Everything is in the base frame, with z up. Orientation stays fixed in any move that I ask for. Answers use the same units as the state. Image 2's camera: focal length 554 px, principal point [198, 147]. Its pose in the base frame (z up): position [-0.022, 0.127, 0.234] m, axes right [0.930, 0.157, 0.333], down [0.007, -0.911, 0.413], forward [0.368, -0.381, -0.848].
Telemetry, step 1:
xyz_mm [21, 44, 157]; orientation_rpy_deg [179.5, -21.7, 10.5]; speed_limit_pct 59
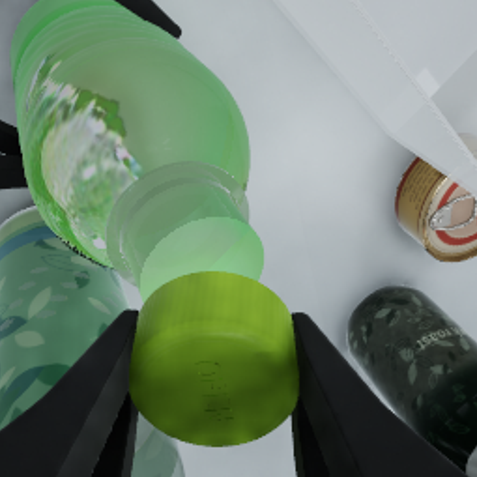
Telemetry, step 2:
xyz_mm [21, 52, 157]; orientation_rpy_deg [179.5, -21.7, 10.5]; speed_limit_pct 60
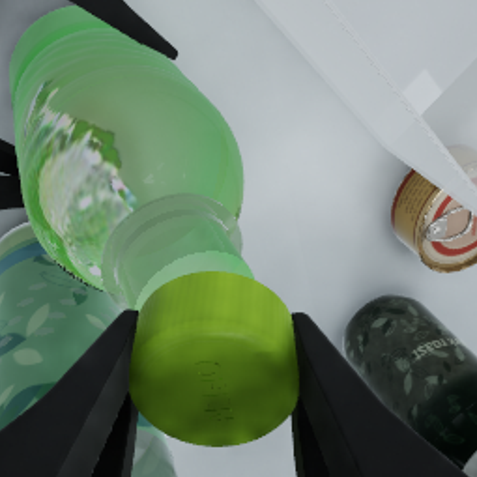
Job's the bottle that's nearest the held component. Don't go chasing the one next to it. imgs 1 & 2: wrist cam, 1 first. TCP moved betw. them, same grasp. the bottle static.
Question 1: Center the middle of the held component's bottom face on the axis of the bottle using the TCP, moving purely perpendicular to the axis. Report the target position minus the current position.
[-2, 2, 0]
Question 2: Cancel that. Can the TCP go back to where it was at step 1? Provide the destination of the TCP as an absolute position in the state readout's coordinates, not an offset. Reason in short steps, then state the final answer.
Now at [21, 52, 157]
Move by [0, -8, 0]
x: 21 + 0 = 21
y: 52 - 8 = 44
z: 157 + 0 = 157
=> [21, 44, 157]
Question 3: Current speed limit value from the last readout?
60%
